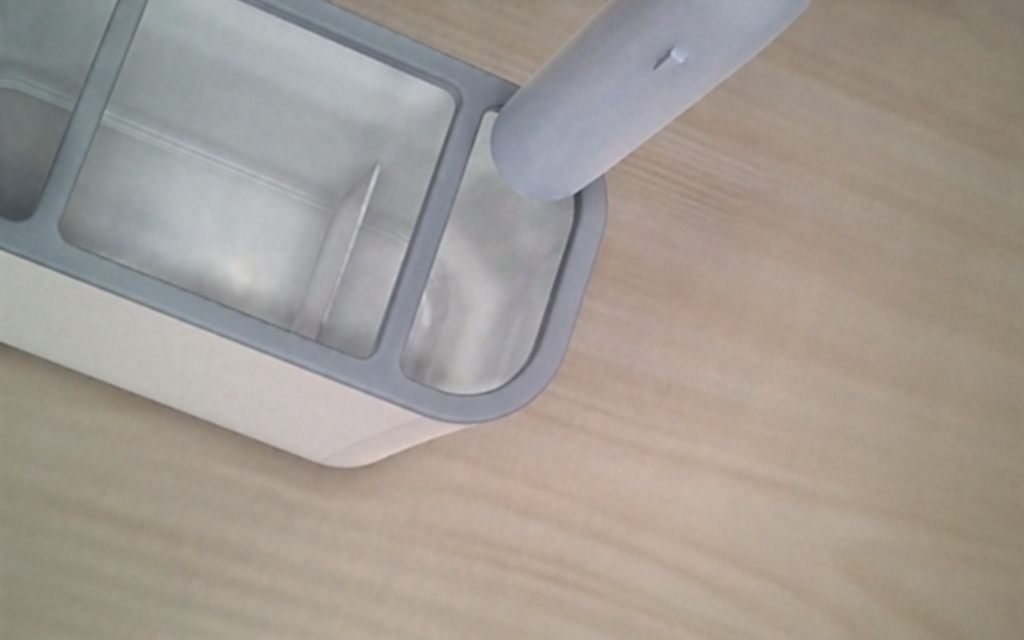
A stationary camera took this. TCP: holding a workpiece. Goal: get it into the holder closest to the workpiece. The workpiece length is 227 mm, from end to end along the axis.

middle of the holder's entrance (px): (503, 257)
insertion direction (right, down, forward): [-0.33, 0.18, 0.93]
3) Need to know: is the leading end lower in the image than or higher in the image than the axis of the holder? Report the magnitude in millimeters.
higher, 24.1 mm
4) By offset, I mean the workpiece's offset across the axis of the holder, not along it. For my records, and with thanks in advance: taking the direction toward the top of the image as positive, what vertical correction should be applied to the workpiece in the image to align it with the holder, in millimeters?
-24.1 mm
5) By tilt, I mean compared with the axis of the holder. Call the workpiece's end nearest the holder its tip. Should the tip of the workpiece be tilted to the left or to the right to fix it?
The tip should be tilted to the left.
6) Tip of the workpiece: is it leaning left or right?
Right.
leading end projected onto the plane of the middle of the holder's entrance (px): (534, 153)
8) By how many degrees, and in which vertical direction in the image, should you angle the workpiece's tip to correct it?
1.9° down
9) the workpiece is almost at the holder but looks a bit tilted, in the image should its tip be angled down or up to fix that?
its tip should be angled down.
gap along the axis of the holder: 5.4 mm
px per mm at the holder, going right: 4.4
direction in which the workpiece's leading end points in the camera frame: [-0.25, 0.15, 0.96]
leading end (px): (542, 147)
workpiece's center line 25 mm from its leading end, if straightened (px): (583, 116)
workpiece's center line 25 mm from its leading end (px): (574, 119)
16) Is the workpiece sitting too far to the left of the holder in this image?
No
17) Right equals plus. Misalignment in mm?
7.2 mm
